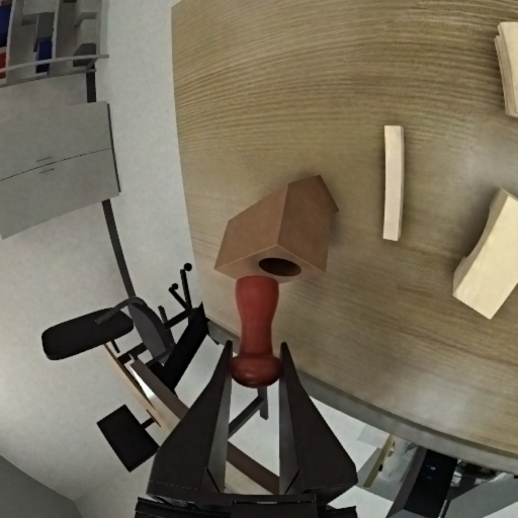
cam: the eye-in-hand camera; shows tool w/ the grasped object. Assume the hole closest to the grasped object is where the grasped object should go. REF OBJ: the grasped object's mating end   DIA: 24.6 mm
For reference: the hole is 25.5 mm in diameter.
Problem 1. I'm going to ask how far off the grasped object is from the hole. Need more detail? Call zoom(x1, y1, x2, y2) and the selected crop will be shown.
zoom(120, 180, 380, 440)
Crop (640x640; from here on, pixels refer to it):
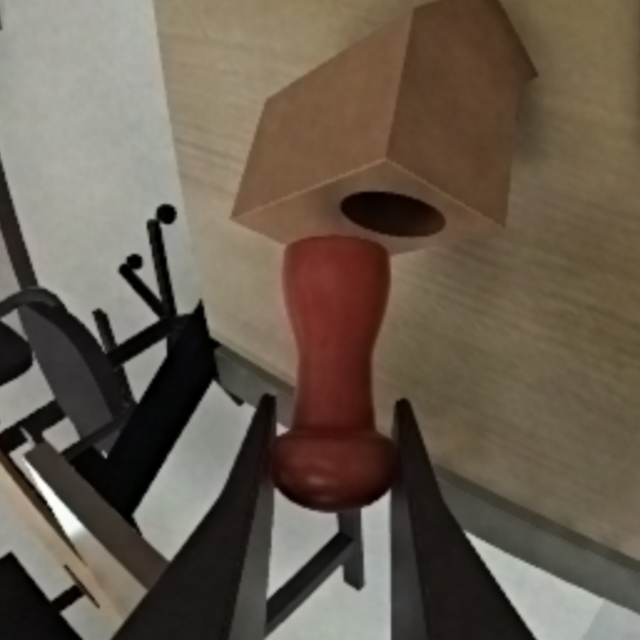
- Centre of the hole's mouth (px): [392, 216]
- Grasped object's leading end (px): [336, 252]
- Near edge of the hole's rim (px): [399, 193]
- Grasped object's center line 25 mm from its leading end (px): [334, 361]
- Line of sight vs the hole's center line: 67 deg
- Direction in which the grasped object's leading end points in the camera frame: [0.01, -0.92, 0.40]
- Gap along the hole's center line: 13 mm
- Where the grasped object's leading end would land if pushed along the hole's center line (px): [347, 202]
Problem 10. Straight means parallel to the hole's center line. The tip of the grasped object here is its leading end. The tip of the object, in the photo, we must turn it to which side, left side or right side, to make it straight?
right
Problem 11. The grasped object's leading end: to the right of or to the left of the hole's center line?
Left
